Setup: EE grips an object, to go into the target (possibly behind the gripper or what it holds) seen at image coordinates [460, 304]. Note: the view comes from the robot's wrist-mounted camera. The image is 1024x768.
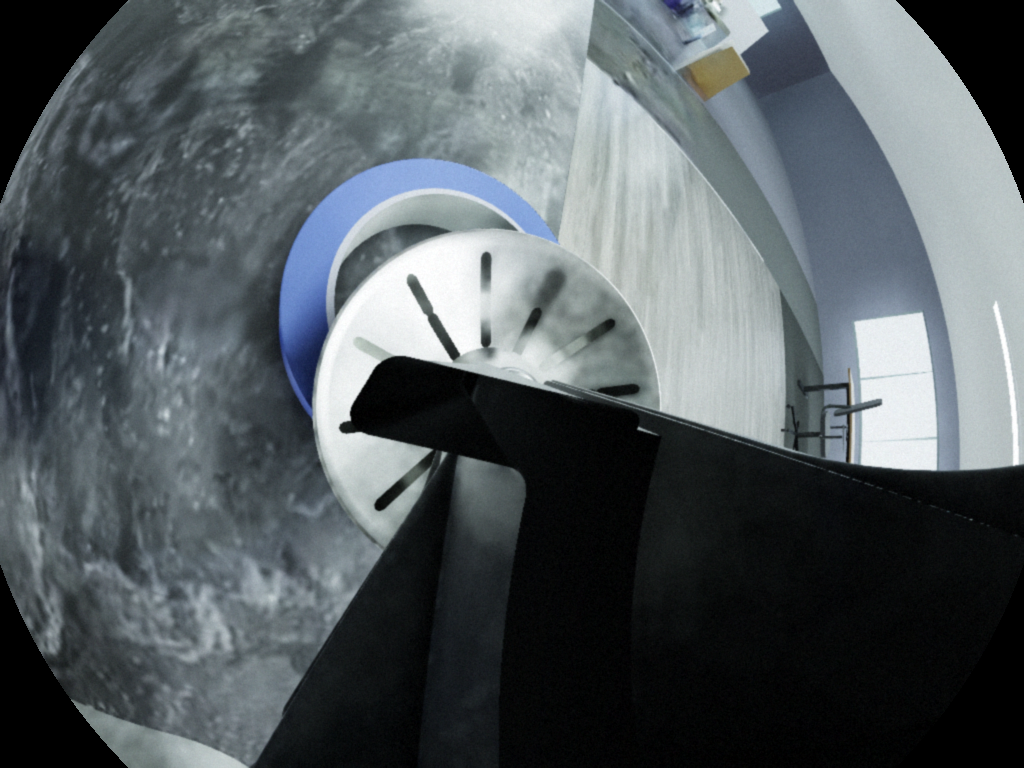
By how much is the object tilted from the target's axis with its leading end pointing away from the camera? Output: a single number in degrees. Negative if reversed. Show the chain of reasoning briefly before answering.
If it were straight, the object would be seen about 32° from end-on
It's seen about 13° from end-on
Its tail end leans 32 - 13 = 19° closer to the camera, so its leading end points farther from the camera
So: +19
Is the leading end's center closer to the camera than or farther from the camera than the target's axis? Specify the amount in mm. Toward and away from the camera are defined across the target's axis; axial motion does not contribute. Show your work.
Leading end at x=490, y=406, target at x=460, y=304
Gap along the axis ≈ 16.1 mm
Pushed straight in, it lands at x=461, y=407
Its miss has a component of 30.1 px closer to the camera
Scale that way ≈ 2.95 px/mm
Offset = 30.1 / 2.95 = 10.2 mm
So: Closer, 10.2 mm
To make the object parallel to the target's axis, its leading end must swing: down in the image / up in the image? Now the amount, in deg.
Up, 5°
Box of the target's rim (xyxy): [335, 193, 556, 432]
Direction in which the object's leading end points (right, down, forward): [-0.28, 0.07, 0.96]
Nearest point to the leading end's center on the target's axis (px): x=488, y=289
